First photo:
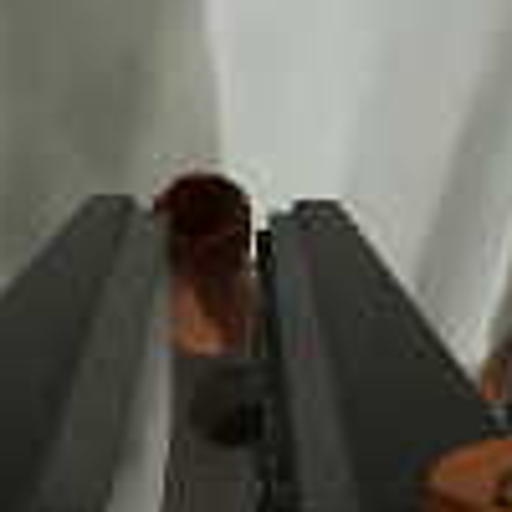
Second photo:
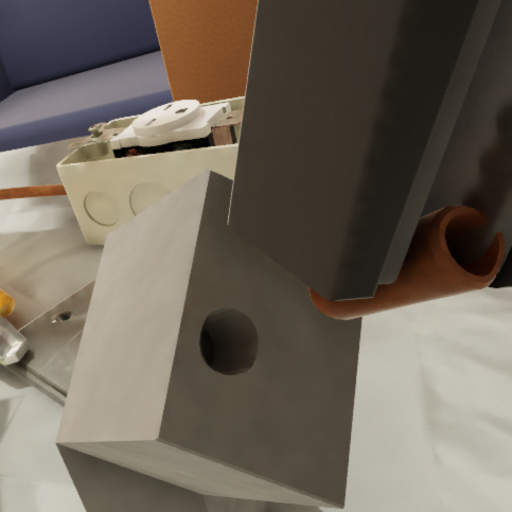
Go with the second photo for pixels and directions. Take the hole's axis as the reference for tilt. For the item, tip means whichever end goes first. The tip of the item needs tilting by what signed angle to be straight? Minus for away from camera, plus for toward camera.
+7°
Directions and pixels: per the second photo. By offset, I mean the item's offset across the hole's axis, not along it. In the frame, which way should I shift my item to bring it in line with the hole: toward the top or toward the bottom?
bottom
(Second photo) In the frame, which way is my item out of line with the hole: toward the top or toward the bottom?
top
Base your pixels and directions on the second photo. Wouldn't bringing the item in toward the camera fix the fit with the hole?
No
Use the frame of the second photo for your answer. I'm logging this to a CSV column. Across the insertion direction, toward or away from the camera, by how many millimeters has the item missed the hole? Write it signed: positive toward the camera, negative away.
1.5
